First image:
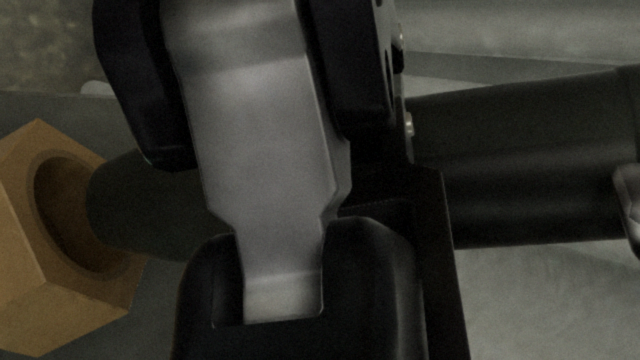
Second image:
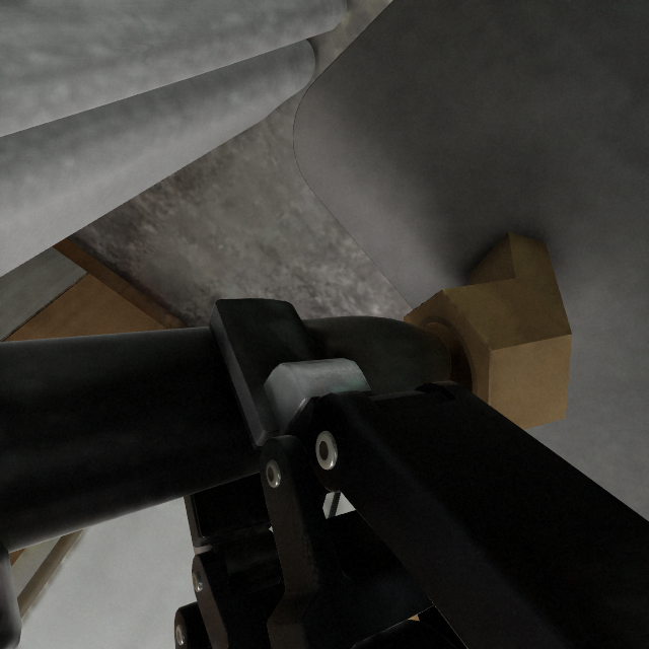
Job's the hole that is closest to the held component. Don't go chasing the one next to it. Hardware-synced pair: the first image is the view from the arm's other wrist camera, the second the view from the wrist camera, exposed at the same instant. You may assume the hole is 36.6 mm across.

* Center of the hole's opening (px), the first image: (83, 213)
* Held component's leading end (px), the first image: (108, 205)
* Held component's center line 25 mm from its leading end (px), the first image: (186, 197)
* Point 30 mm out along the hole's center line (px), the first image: (169, 167)
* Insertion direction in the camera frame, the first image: [-0.87, 0.44, 0.23]
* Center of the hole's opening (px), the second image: (440, 371)
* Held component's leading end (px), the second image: (425, 361)
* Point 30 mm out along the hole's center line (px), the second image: (368, 386)
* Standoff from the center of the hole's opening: 5.6 mm
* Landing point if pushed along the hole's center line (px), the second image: (437, 359)
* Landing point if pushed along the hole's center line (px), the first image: (93, 214)
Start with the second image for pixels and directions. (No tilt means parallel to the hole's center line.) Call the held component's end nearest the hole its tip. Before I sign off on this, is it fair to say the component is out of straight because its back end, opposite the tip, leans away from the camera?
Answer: No
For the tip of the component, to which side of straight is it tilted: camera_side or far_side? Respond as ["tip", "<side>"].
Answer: ["tip", "far_side"]
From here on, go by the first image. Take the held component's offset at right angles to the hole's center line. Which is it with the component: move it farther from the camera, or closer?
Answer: Move it closer to the camera, 4.2 mm.
